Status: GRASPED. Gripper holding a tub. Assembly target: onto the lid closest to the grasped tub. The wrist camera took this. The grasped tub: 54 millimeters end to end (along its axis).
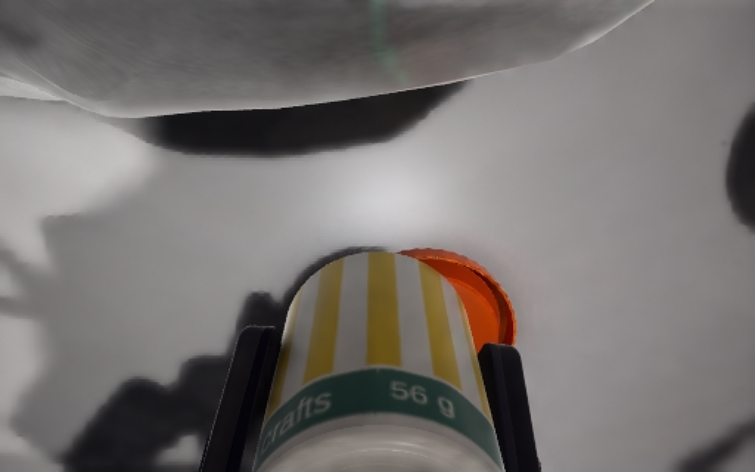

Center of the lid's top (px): [423, 342]
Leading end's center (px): [377, 338]
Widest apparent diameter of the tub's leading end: 184 px
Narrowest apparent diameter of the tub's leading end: 163 px
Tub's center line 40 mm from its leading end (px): [378, 466]
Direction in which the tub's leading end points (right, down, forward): [0.00, -0.29, 0.96]
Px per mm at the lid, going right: 3.7
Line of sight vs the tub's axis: 30 degrees
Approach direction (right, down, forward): [-0.02, -0.40, 0.92]
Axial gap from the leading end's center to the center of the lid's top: 7.2 mm
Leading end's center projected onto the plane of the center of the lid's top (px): [376, 321]
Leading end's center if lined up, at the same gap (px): [426, 360]

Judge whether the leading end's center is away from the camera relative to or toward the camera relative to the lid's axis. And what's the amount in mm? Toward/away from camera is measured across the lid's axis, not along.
Toward, 8.4 mm

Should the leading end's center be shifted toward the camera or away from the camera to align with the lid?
Away

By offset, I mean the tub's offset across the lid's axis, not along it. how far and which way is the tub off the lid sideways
11.8 mm left

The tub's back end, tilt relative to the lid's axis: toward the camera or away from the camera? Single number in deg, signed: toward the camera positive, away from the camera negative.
7

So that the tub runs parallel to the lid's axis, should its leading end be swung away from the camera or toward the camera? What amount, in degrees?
Toward, 7 degrees
